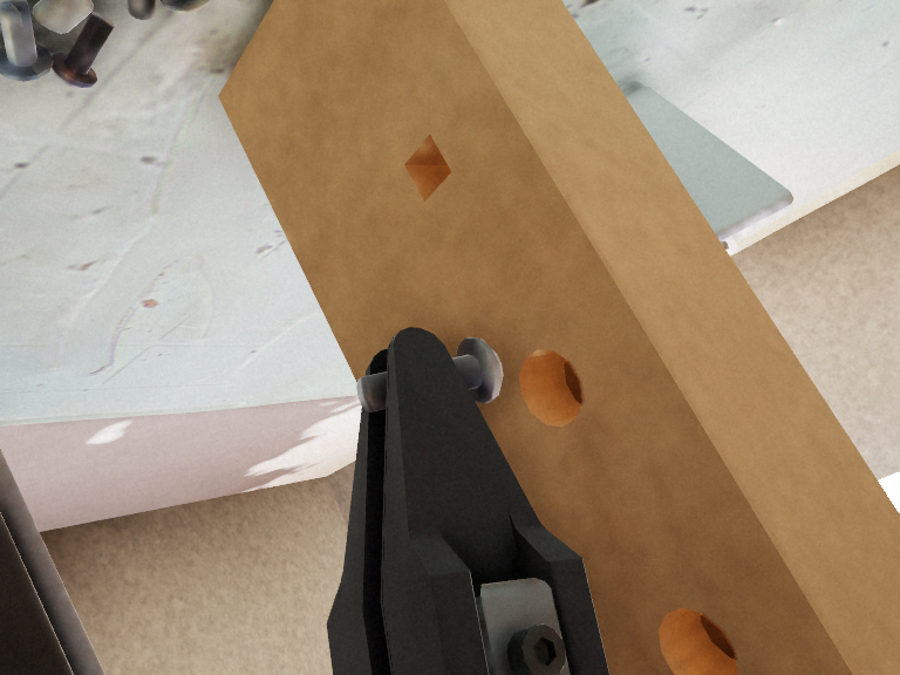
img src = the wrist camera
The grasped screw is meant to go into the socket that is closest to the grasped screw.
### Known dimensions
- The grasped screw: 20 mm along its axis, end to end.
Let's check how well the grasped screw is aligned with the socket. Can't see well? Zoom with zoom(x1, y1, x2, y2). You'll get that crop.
zoom(320, 140, 660, 480)
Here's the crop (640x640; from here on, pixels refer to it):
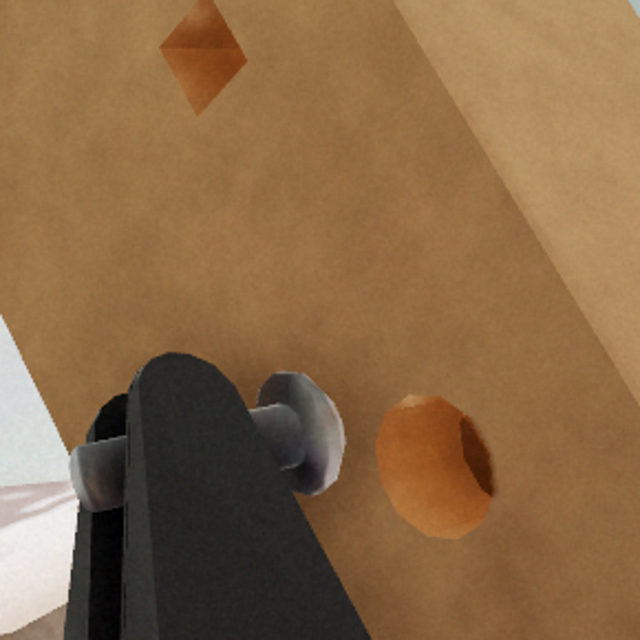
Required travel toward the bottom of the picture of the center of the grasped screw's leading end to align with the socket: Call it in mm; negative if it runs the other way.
5.0
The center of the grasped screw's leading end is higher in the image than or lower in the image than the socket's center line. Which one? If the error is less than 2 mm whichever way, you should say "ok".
higher
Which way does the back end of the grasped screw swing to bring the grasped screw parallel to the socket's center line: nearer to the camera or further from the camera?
nearer
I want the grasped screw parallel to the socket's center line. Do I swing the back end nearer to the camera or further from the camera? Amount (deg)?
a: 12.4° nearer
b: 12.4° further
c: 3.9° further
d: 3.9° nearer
a
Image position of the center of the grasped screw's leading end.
[319, 428]
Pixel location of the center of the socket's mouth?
[433, 466]
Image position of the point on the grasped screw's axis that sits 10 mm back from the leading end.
[209, 452]
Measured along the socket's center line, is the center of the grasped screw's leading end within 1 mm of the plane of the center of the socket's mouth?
no
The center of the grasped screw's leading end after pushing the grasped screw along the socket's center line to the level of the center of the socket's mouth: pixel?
[421, 405]
